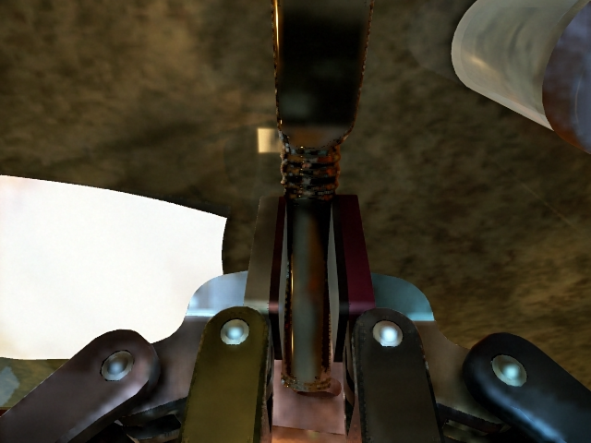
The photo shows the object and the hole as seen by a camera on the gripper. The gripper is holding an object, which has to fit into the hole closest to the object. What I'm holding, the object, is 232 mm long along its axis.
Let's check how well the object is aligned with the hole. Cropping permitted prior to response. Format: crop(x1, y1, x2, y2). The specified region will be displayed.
crop(190, 243, 390, 443)
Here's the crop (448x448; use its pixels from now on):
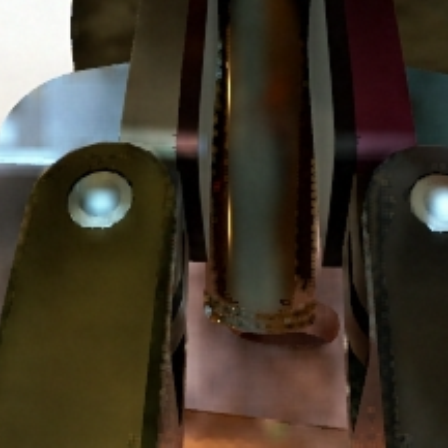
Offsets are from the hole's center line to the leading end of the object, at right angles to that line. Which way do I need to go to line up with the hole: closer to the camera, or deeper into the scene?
Deeper into the scene.
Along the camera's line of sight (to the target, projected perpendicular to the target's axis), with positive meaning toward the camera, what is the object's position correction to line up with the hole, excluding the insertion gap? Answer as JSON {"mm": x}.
{"mm": -2.3}
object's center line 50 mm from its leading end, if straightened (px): [254, 203]
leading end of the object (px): [259, 315]
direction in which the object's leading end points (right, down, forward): [0.01, 0.79, 0.61]
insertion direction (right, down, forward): [0.04, 0.66, 0.75]
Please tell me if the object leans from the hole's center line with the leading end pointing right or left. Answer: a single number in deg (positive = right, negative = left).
-1
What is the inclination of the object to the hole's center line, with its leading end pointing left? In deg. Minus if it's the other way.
1
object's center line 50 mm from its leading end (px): [262, 145]
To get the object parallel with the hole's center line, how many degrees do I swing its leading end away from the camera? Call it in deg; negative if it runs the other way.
11
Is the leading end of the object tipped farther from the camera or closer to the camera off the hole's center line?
closer
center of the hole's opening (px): [283, 320]
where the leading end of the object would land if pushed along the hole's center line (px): [260, 332]
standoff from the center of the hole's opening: 10.7 mm
